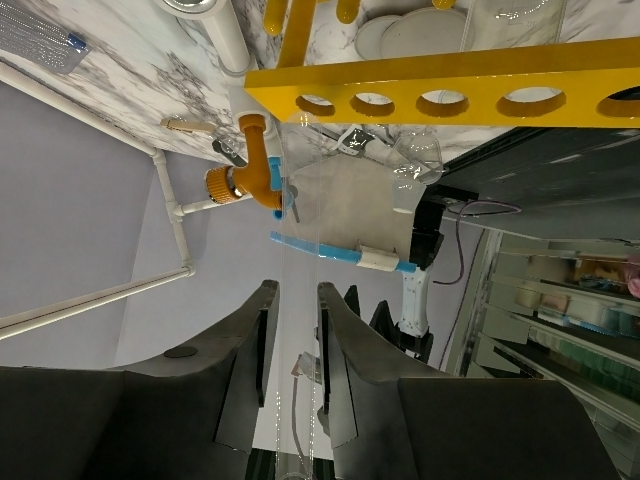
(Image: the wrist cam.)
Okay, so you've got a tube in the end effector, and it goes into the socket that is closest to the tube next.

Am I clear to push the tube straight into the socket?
No. Tilt the tube's tail end 11° to the left, pivoting on its leading end. Move the tube 5 mm to the right and 6 mm away from the viewer. Then slide it straight in.
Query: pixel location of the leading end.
[303, 113]
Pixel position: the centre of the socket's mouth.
[315, 106]
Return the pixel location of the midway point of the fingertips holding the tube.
[298, 275]
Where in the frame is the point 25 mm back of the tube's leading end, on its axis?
[302, 161]
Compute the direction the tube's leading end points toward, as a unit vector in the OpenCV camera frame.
[0.03, -1.00, -0.03]
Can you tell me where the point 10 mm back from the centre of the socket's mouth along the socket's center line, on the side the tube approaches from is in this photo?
[311, 124]
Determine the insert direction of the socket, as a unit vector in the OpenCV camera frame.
[0.22, -0.98, 0.00]
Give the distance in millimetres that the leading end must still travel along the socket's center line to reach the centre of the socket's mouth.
8 mm
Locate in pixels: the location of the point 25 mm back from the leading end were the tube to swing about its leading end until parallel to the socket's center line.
[293, 160]
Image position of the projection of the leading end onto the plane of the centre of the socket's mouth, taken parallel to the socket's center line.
[306, 98]
